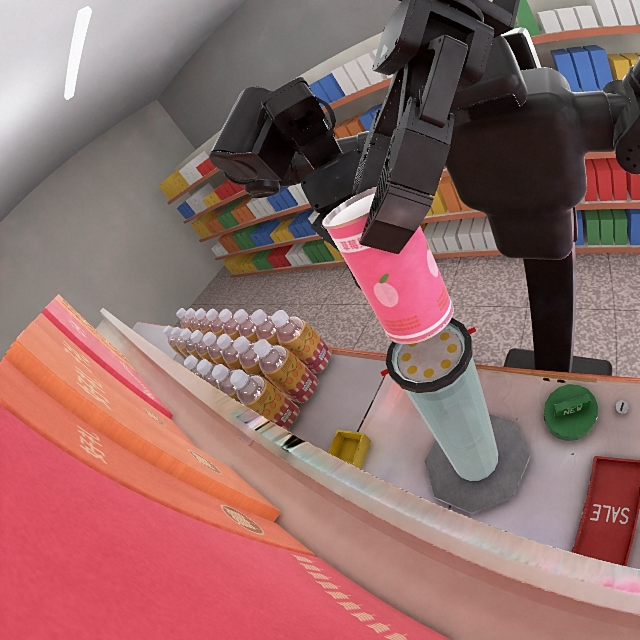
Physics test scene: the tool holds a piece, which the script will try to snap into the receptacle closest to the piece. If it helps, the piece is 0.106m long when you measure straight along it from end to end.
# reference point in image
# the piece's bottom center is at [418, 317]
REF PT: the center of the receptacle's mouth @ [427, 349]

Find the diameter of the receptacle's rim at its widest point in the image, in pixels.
75
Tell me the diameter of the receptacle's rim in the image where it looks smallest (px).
56
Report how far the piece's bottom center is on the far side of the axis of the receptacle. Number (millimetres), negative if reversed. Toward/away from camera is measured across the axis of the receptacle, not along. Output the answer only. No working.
10.2
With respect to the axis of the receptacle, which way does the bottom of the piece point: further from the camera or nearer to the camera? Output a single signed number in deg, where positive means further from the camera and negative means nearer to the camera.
-8
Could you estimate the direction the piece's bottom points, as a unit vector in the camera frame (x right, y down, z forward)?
[0.50, 0.74, 0.46]
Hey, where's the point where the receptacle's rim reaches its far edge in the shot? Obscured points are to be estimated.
[416, 325]
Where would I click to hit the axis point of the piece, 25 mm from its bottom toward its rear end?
[407, 293]
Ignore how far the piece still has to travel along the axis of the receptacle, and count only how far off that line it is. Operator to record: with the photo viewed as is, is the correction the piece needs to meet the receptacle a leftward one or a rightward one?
Leftward
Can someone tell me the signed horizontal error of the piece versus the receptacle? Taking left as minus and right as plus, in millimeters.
+5.1 mm
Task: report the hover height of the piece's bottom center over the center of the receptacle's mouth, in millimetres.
28.9
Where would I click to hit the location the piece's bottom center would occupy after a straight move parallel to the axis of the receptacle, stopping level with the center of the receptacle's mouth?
[428, 339]
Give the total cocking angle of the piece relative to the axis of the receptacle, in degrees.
8
